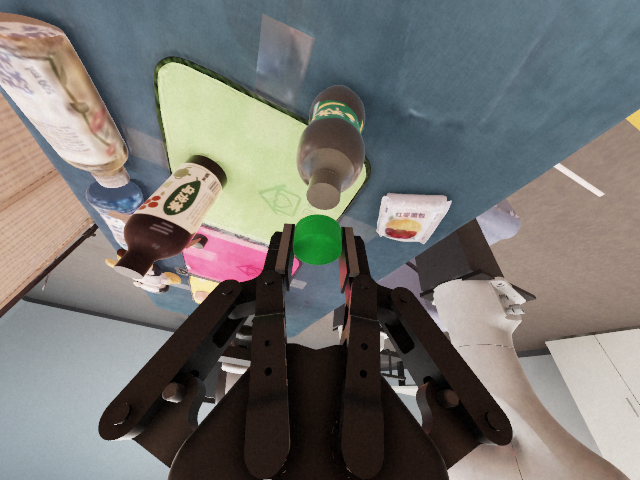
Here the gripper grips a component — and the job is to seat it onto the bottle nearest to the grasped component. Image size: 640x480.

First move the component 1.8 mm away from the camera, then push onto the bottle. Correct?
No. That move goes the wrong way. Swing the component's tail end 6 deg left and 4 deg away from the camera, pivoting on its leading end. Shift the component 1.8 mm towards the camera. Then push it straight on.
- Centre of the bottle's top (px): (323, 197)
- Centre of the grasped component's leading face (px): (318, 231)
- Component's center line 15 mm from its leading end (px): (317, 248)
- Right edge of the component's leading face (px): (340, 233)
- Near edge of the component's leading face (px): (320, 213)
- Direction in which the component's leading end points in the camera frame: [0.01, -0.74, 0.67]
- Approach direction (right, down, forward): [0.12, -0.78, 0.62]
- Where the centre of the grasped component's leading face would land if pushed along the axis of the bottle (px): (323, 199)
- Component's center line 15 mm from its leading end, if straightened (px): (314, 249)
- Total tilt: 7 deg
